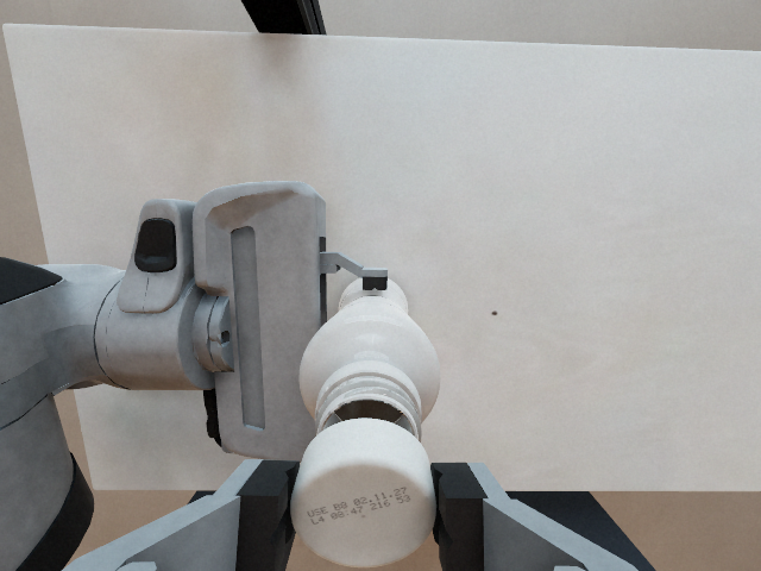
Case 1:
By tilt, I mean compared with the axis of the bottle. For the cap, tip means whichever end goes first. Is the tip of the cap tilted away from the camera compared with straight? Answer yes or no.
no
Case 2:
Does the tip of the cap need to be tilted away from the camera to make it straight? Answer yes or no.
yes
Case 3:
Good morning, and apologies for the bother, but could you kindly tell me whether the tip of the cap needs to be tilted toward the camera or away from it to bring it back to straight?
Away
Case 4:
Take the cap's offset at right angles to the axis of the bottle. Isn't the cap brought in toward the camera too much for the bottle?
No
